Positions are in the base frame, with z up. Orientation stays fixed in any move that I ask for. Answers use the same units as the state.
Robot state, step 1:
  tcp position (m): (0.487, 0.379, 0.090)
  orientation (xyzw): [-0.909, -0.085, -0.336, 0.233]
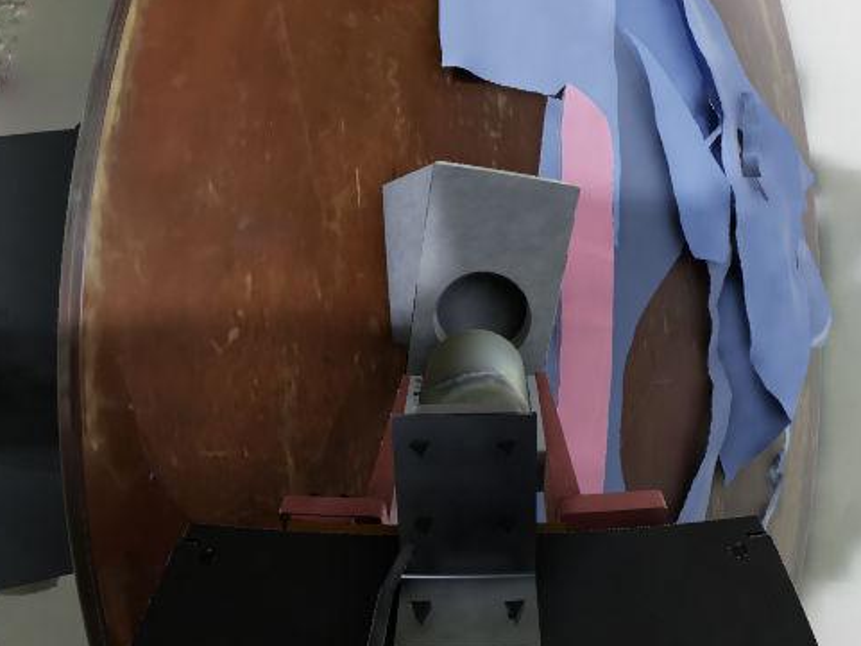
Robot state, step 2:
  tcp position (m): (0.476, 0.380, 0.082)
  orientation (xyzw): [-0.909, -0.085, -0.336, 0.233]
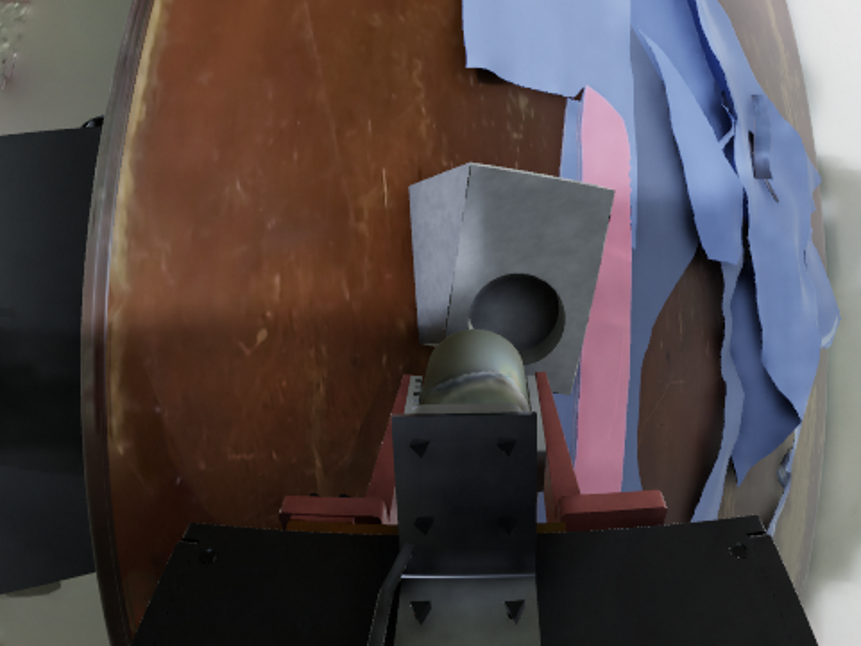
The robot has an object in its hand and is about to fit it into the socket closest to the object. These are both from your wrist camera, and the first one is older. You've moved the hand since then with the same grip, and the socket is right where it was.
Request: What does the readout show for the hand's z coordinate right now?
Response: 0.082 m

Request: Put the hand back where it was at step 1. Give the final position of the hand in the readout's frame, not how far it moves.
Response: (0.487, 0.379, 0.090)
